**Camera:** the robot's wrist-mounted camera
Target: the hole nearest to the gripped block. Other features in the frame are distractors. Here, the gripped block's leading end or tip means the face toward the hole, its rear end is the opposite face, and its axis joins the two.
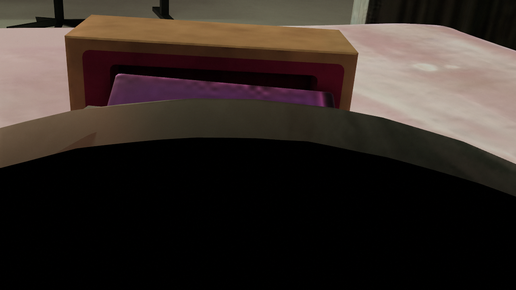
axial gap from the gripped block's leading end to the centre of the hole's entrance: 7.9 mm
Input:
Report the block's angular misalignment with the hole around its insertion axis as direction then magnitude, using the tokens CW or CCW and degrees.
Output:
CW 2
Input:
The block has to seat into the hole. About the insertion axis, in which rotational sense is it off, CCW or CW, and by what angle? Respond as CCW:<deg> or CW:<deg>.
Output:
CW:2
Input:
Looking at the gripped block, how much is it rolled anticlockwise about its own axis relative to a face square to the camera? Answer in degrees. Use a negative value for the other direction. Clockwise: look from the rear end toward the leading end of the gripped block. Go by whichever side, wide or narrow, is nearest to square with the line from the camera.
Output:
-1
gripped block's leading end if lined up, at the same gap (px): x=212, y=128
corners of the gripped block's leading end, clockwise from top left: x=114, y=72, x=334, y=92, x=313, y=162, x=122, y=147
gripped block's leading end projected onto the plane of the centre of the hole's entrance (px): x=223, y=112
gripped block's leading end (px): x=222, y=121
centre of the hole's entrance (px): x=213, y=119
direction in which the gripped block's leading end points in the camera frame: [0.00, -0.73, 0.68]
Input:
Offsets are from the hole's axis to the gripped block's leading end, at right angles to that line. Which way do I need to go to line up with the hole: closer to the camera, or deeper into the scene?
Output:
Deeper into the scene.
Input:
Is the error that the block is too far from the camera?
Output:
No
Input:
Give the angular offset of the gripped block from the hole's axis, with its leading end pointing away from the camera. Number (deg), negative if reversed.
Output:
-22
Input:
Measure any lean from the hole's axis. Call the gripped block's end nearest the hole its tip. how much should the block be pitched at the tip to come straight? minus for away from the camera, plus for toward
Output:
-22°
